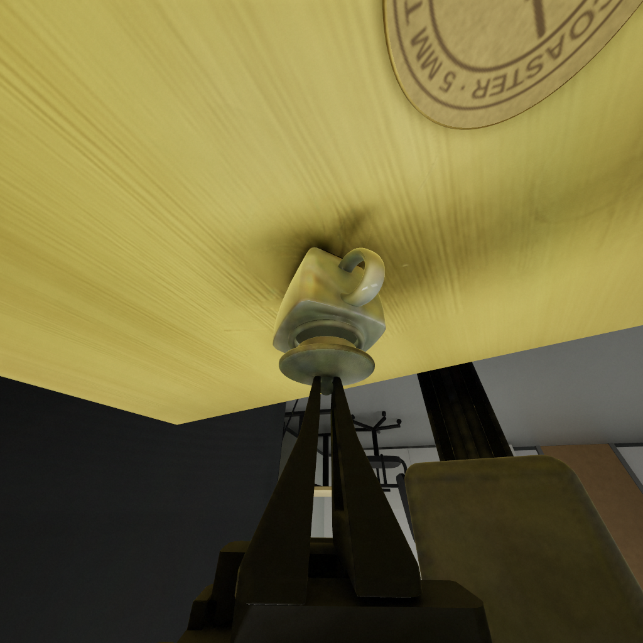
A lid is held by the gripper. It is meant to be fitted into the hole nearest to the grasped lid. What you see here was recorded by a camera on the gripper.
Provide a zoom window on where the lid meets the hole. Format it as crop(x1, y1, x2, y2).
crop(270, 300, 400, 430)
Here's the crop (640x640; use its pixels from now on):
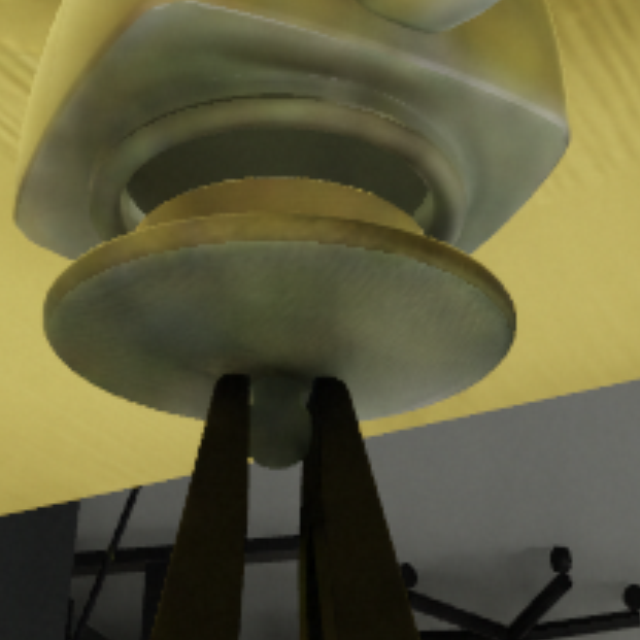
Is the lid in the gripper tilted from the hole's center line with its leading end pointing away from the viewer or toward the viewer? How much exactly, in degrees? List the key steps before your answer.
If it were straight, the lid would be seen about 58° from end-on
It's seen about 63° from end-on
Its tail end leans 63 - 58 = 5° away from the viewer, so its leading end points toward the viewer
So: toward, 5°
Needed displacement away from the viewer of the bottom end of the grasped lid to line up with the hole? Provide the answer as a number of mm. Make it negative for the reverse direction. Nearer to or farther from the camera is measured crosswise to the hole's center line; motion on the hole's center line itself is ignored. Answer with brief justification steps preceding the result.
Leading end at (279,250), hole at (275,227)
Gap along the axis ≈ 4.5 mm
Pushed straight in, it lands at (279,220)
Its miss has a component of 7.5 px toward the viewer
Scale that way ≈ 4.32 px/mm
Offset = 7.5 / 4.32 = 1.7 mm
So: 1.7
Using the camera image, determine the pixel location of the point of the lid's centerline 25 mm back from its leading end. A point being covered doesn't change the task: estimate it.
(276,451)
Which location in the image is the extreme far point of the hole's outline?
(275,307)
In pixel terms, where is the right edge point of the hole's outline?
(437,228)
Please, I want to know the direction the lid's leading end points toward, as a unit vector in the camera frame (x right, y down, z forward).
[0.02, -0.82, 0.57]
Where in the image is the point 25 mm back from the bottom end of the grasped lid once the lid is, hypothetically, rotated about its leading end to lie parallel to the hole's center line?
(278,444)
